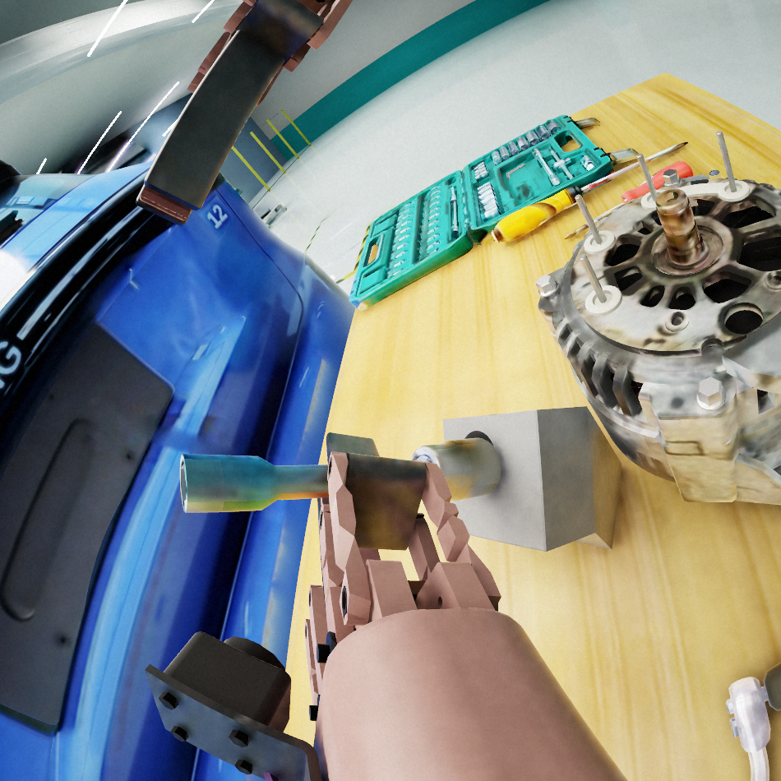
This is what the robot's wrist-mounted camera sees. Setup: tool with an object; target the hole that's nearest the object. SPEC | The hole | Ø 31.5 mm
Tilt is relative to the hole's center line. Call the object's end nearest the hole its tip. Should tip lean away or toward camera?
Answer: toward
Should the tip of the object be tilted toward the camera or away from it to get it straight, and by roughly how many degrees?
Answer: Toward the camera, 4°
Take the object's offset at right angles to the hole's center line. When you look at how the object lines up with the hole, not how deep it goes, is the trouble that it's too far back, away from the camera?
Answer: No
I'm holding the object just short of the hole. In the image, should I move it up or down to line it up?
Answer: up
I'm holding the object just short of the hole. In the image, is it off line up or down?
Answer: down
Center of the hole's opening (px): (477, 459)
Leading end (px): (480, 466)
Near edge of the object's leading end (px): (501, 463)
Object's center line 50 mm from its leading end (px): (399, 477)
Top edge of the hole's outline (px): (474, 430)
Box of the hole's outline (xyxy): [460, 430, 497, 488]
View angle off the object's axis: 48 deg
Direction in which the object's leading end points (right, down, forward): [0.75, 0.08, 0.65]
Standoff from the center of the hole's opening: 3.7 mm
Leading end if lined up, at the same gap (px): (472, 460)
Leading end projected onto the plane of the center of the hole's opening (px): (486, 465)
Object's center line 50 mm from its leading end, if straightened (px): (396, 477)
